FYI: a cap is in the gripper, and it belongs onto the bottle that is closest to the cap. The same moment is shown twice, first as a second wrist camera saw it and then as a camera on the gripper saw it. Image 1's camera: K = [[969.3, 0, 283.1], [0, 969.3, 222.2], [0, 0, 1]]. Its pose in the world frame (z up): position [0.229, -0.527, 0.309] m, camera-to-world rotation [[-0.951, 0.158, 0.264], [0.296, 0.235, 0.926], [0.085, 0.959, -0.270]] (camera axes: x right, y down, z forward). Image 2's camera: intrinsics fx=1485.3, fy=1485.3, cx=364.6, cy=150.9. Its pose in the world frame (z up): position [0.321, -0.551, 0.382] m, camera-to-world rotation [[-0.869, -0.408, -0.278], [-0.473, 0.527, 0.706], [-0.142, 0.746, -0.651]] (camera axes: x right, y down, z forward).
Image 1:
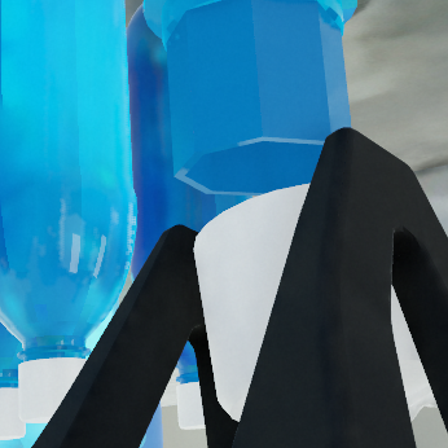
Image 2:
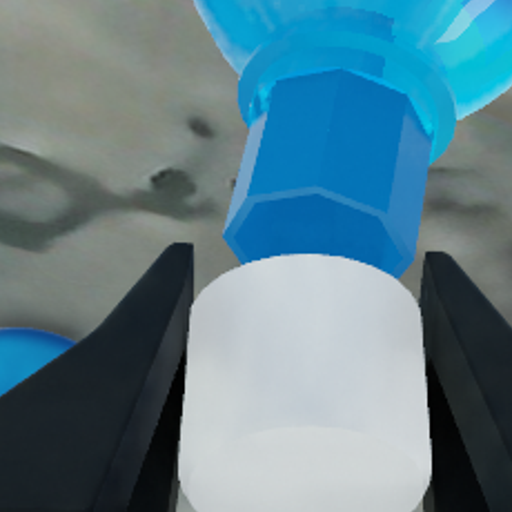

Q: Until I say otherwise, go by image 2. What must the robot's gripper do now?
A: Tilt the cap's rear end 10° left and 3° farther from the camera, pivoting on its leading end. Shift the cap 7 mm closer to the camera. Then push it straight on.
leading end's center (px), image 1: (300, 232)
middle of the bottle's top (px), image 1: (264, 169)
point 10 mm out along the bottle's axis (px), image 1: (270, 237)
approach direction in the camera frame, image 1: [-0.08, -0.96, 0.27]
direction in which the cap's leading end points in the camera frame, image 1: [-0.18, -0.90, 0.41]
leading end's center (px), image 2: (304, 327)
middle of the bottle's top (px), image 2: (317, 248)
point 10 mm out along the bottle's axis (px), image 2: (304, 310)
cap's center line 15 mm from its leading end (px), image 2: (305, 425)
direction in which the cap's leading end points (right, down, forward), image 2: [-0.03, -0.73, 0.68]
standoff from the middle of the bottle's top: 8 mm
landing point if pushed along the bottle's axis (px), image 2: (315, 277)
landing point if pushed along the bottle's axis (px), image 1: (295, 177)
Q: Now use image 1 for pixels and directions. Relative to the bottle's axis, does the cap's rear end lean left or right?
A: right
